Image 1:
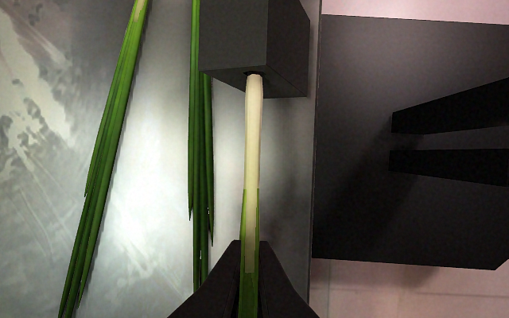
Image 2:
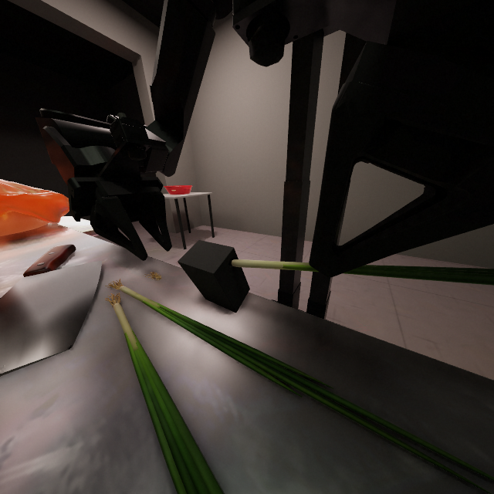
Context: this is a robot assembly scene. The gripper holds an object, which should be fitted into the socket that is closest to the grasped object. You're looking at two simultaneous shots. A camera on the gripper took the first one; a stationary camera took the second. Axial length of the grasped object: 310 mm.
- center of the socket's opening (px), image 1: [254, 73]
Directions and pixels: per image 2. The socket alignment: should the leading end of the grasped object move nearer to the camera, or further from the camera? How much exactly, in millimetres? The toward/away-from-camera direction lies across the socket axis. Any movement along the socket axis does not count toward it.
0 mm
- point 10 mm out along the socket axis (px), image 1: [253, 98]
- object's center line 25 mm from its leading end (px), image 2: [257, 264]
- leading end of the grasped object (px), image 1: [254, 74]
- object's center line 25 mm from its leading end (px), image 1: [253, 134]
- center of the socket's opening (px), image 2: [232, 262]
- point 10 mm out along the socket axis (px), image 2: [241, 265]
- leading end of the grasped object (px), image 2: [232, 262]
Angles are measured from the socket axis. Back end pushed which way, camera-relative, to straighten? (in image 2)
Away from the camera.
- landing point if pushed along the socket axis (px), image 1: [254, 73]
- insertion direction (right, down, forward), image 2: [-0.85, -0.17, 0.50]
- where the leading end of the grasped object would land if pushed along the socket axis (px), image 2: [232, 262]
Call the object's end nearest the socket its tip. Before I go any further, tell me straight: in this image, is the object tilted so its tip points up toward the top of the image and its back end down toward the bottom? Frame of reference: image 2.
No
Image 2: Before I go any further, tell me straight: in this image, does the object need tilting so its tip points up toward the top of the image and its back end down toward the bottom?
Yes
